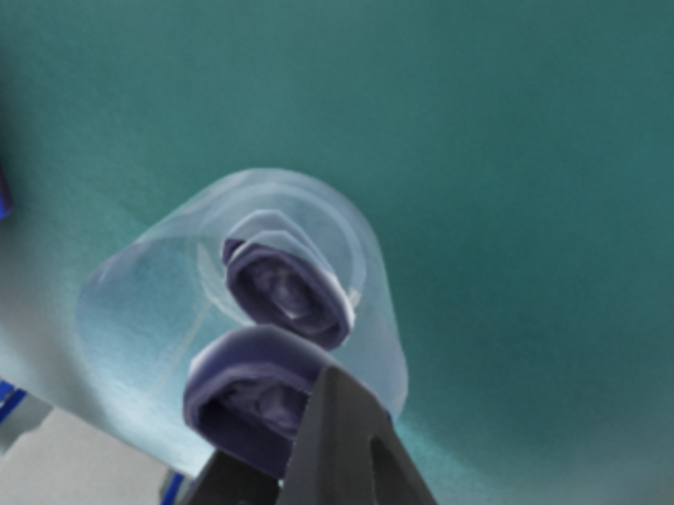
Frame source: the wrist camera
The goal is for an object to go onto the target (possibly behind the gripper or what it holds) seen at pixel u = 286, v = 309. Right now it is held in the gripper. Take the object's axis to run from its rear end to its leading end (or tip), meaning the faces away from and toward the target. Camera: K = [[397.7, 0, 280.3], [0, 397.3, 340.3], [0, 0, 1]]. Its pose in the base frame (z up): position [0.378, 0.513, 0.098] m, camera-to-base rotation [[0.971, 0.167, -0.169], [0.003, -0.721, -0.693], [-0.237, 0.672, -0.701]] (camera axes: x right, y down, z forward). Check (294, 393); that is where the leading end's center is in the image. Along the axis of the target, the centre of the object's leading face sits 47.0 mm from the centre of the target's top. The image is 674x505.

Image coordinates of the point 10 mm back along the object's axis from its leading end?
(293, 429)

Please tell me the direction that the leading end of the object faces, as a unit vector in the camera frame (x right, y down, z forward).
[0.03, -0.69, 0.72]

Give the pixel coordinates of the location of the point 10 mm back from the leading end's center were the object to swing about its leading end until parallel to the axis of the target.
(284, 428)

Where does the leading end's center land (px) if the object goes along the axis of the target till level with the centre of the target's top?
(325, 281)

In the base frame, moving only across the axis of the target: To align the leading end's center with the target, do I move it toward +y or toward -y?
-y

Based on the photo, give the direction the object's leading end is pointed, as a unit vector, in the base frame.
[-0.21, 0.00, -0.98]

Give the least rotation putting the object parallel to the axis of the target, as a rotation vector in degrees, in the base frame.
[0, -12, 0]

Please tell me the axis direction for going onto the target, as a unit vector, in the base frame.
[0.00, 0.00, -1.00]

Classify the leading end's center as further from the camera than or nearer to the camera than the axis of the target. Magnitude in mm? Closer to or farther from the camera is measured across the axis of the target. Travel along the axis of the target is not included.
nearer, 16 mm

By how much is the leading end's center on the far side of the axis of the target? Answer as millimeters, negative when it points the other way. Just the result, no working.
-16

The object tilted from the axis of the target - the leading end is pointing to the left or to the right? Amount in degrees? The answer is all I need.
left, 12°

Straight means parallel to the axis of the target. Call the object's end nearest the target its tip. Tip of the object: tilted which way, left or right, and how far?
12° to the left

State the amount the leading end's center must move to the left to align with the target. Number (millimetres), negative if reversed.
9

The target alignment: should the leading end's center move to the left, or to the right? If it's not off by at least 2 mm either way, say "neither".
left
